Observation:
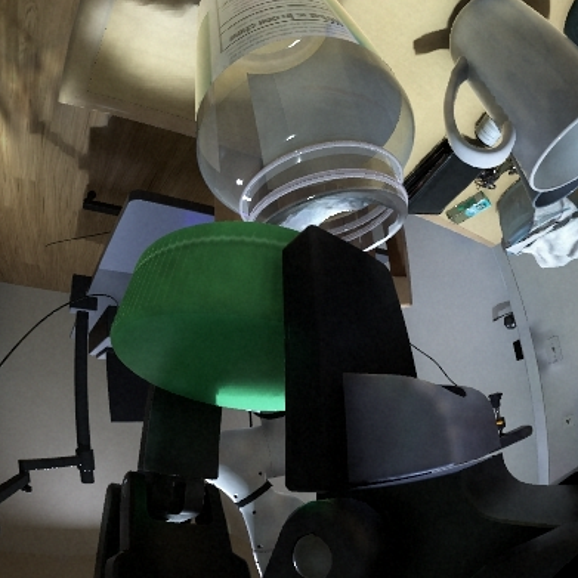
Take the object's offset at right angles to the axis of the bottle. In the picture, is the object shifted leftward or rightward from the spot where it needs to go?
It's shifted leftward.

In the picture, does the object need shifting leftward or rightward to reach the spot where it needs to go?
It needs shifting rightward.

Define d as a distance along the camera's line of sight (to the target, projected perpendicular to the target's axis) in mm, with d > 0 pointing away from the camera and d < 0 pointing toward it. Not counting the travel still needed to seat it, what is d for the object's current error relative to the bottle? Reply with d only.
-11

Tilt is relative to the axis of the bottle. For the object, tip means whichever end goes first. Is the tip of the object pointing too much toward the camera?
No

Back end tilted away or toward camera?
toward

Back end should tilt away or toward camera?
away

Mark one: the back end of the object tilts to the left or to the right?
left
